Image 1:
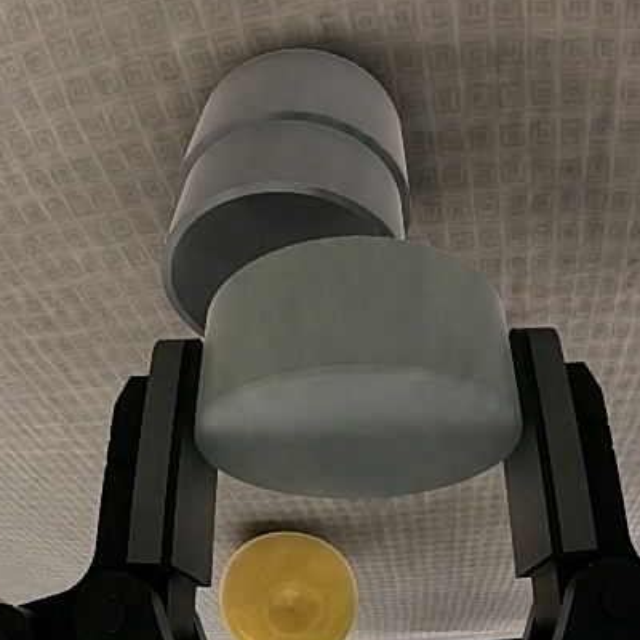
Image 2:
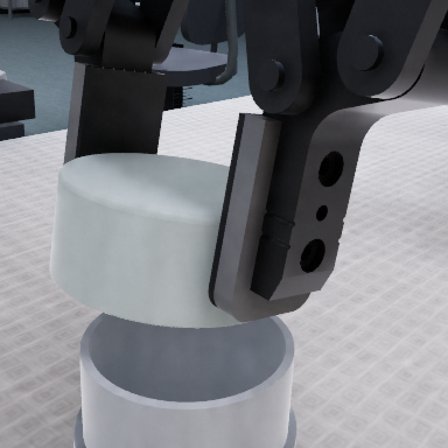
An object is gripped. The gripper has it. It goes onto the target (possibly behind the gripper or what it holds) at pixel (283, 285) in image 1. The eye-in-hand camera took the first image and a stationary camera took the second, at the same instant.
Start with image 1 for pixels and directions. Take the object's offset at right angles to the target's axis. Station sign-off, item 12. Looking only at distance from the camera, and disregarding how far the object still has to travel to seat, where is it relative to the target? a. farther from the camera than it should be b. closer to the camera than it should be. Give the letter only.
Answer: a

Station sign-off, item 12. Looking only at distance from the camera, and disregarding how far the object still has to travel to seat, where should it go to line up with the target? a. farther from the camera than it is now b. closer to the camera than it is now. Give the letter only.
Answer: b

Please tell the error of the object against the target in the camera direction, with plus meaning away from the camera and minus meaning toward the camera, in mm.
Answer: +3 mm

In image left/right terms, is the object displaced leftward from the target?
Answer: No

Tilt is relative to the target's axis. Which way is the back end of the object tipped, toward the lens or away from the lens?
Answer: Away from the lens

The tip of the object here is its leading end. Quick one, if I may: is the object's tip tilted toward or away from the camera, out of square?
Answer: Toward

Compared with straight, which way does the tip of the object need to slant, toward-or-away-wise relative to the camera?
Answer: Away from the camera
